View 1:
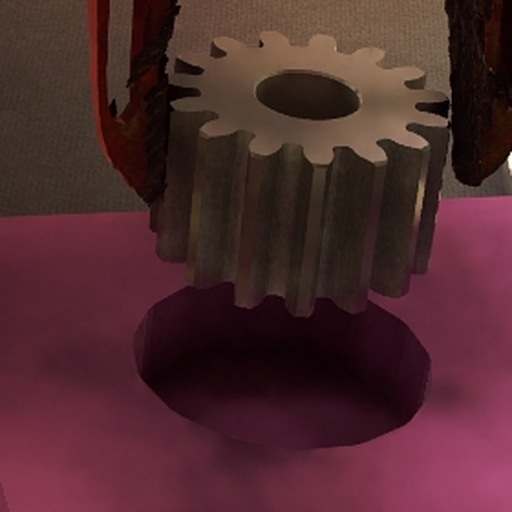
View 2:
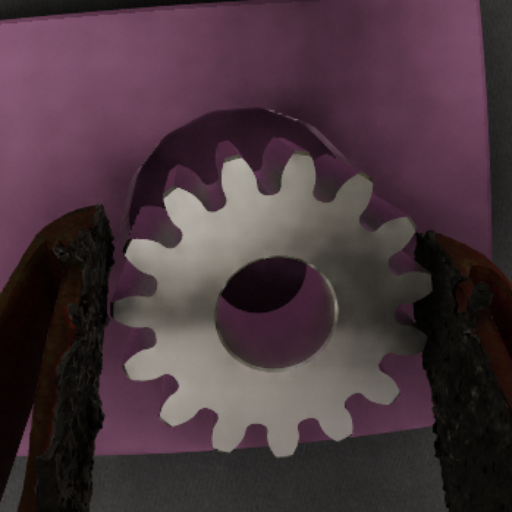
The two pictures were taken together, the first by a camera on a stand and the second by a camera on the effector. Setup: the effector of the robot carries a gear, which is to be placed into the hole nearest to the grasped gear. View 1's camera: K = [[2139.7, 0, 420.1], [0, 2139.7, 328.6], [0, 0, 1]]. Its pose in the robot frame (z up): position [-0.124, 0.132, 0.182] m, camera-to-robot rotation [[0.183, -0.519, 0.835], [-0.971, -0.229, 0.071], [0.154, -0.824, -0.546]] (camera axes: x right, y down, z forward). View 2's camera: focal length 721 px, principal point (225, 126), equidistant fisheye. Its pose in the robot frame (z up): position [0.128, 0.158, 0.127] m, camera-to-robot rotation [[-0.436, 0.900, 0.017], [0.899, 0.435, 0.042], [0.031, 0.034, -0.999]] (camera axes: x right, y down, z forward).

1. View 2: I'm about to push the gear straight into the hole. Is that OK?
Not yet. Move the gear 2 mm up in the image. Then slide it straight in.
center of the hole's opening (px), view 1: (284, 357)
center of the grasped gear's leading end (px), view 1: (290, 242)
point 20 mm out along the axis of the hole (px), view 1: (300, 248)
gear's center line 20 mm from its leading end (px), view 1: (304, 124)
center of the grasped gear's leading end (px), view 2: (259, 267)
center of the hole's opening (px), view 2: (245, 232)
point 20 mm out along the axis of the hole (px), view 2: (253, 255)
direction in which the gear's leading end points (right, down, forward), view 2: [-0.05, -0.05, 1.00]
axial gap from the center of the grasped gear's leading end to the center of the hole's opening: 20 mm
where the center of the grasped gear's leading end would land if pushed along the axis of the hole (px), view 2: (251, 243)
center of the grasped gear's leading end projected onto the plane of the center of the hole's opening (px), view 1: (275, 349)
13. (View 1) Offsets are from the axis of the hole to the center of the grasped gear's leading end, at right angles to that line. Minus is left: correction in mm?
2 mm
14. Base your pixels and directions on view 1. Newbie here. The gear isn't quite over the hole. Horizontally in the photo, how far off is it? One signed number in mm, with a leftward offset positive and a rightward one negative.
+2 mm
